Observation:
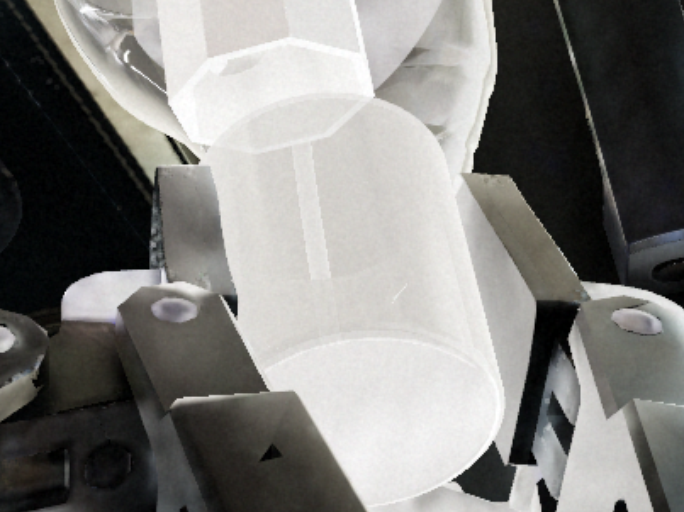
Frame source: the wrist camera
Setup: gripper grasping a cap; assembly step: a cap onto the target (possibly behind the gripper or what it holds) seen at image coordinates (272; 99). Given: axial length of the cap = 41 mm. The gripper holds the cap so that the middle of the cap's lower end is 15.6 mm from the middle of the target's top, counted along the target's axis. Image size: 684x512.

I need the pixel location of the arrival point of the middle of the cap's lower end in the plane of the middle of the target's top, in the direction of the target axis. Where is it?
(301, 102)
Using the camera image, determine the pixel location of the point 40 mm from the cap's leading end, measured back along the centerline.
(359, 422)
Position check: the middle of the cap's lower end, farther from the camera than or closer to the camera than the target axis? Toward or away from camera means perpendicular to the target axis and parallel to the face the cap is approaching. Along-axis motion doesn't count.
Farther
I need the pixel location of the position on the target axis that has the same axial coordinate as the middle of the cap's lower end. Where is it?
(287, 192)
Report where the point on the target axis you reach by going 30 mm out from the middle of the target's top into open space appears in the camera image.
(302, 286)
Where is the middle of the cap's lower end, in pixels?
(318, 195)
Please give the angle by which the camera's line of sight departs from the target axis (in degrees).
57 degrees
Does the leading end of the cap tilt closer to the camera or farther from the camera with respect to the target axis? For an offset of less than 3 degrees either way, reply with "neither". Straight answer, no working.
Farther
